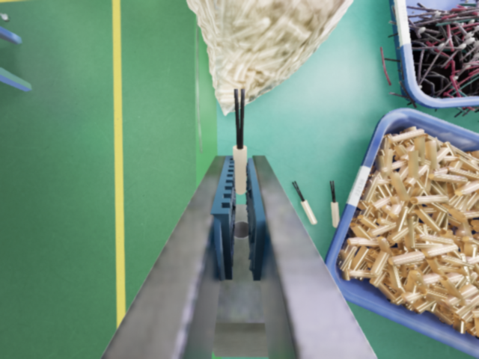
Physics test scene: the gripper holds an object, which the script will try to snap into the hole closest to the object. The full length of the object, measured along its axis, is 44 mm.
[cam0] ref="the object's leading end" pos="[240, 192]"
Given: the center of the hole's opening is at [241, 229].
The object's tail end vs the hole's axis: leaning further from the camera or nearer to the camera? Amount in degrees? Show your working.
If it were straight, the object would be seen about 54° from end-on
It's seen about 53° from end-on
Its tail end leans 54 - 53 = 1° nearer to the camera, so its leading end points further from the camera
Answer: 1 degree nearer

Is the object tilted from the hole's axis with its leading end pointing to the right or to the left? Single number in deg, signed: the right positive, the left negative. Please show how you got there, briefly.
Leading end at [240, 192]
30 mm back along its center line: [239, 129]
If it were straight, that would be at [238, 129]
The difference has a component of 1.6 px to the right
At about 2.59 px/mm, that's 1.6 / 2.59 = 0.6 mm
Its tail end leans asin(0.6 / 30) = 1° that way, so its leading end points to the left
Answer: -1

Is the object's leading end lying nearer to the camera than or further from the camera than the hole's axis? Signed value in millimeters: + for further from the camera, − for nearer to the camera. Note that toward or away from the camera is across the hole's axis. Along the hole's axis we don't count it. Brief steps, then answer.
Leading end at [240, 192], hole at [241, 229]
Gap along the axis ≈ 23.2 mm
Pushed straight in, it lands at [241, 225]
Its miss has a component of 4.0 px further from the camera
Scale that way ≈ 1.4 px/mm
Offset = 4.0 / 1.4 = 2.9 mm
Answer: 2.9

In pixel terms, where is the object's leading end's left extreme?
[234, 192]

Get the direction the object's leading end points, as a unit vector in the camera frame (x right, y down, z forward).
[0.01, 0.85, 0.53]

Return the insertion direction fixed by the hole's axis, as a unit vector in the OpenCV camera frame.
[0.03, 0.85, 0.52]

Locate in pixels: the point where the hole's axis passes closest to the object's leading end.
[240, 195]

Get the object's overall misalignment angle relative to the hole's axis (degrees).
2
